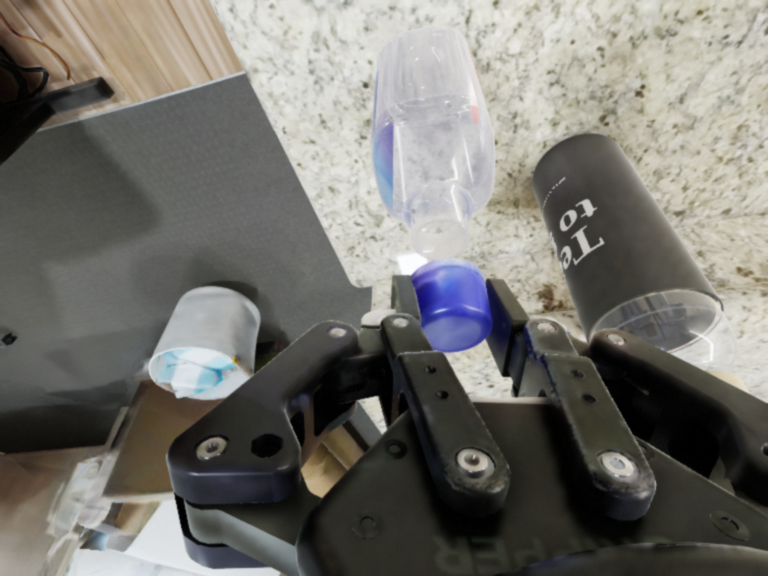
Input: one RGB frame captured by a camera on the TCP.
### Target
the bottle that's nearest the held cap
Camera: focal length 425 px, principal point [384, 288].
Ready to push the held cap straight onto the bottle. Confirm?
No. Shift the held cap 1.7 mm toward the viewer. Then slide it straight on.
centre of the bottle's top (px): [440, 239]
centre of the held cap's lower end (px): [445, 285]
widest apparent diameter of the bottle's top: 59 px
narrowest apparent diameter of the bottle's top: 43 px
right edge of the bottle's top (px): [470, 236]
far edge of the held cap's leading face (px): [447, 308]
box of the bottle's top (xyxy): [411, 217, 470, 260]
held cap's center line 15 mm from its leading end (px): [449, 315]
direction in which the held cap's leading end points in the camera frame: [-0.01, -0.76, 0.65]
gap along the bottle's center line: 24.7 mm
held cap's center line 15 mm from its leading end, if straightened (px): [448, 314]
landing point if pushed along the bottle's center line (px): [441, 242]
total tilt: 1.7 degrees
